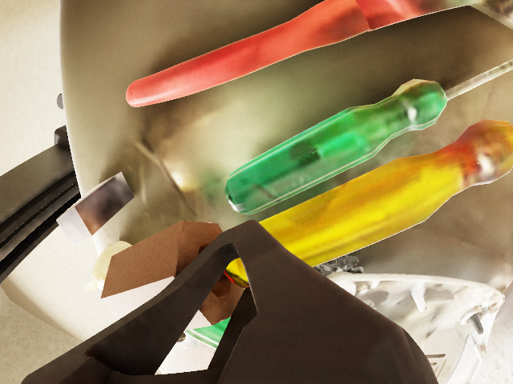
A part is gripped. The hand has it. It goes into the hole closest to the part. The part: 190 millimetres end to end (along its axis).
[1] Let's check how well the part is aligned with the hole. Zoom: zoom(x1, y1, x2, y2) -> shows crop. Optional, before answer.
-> zoom(130, 134, 380, 384)
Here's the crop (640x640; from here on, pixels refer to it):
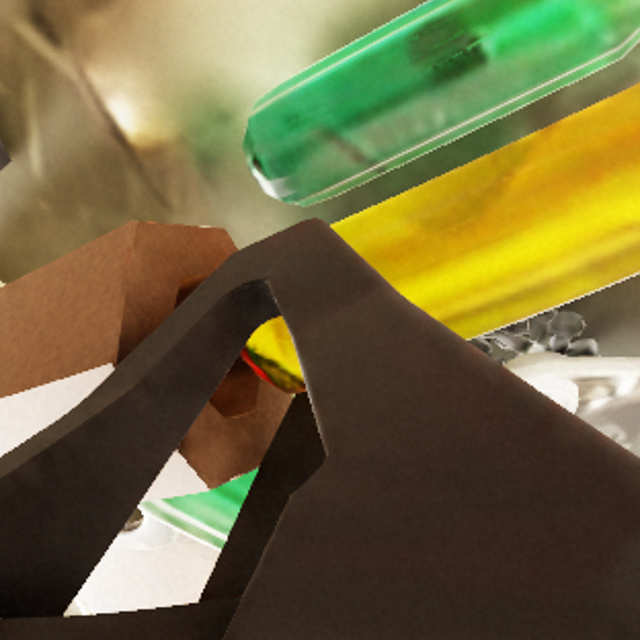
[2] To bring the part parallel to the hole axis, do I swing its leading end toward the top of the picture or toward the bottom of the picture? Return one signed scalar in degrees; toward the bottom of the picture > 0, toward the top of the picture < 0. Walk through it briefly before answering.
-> Leading end at (253, 336)
50 mm back along its center line: (583, 208)
If it were straight, that would be at (583, 206)
The difference has a component of 1.5 px toward the bottom of the picture
At about 8.15 px/mm, that's 1.5 / 8.15 = 0.2 mm
Its back end leans asin(0.2 / 50) = 0° that way
Answer: 0
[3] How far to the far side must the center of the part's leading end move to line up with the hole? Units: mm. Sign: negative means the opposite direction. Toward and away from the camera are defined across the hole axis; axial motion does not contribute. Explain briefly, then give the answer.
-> Leading end at (253, 336), hole at (219, 344)
Gap along the axis ≈ 2.1 mm
Pushed straight in, it lands at (242, 340)
Its miss has a component of 23.6 px to the far side
Scale that way ≈ 3.9 px/mm
Offset = 23.6 / 3.9 = 6.1 mm
Answer: -6.1
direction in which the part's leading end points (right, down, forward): [-0.84, 0.40, 0.37]
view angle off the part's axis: 57 deg
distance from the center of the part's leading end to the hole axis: 6.1 mm
